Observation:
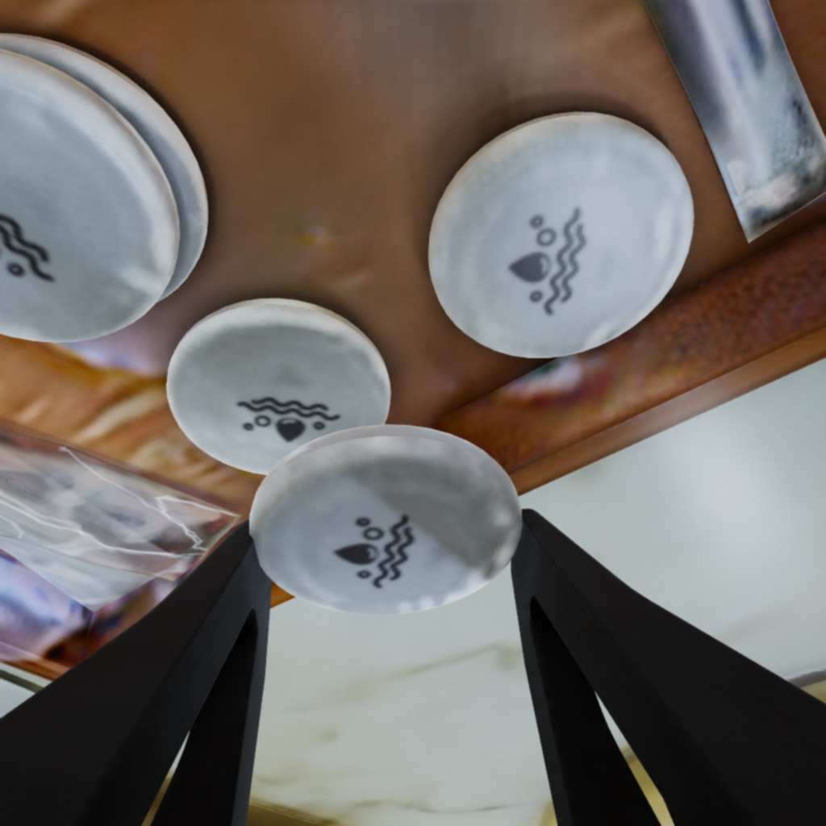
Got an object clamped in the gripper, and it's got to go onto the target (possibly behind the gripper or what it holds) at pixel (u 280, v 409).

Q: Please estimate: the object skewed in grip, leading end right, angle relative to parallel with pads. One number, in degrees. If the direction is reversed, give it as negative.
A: 0
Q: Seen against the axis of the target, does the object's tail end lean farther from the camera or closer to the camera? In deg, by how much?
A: 0°
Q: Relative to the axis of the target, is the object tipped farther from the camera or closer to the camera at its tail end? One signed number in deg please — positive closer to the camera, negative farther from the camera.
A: 0
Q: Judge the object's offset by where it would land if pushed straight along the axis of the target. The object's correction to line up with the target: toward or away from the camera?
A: Away
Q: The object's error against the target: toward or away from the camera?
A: Toward
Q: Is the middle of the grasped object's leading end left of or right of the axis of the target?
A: Right
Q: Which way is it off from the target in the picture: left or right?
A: Right
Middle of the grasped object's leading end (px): [386, 510]
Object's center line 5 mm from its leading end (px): [387, 535]
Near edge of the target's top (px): [276, 321]
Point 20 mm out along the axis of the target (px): [271, 489]
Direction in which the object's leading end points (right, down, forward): [-0.06, -0.70, 0.71]
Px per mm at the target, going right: 5.2
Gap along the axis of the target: 27 mm
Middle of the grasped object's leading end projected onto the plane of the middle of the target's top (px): [381, 399]
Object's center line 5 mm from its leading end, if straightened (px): [387, 535]
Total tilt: 0°
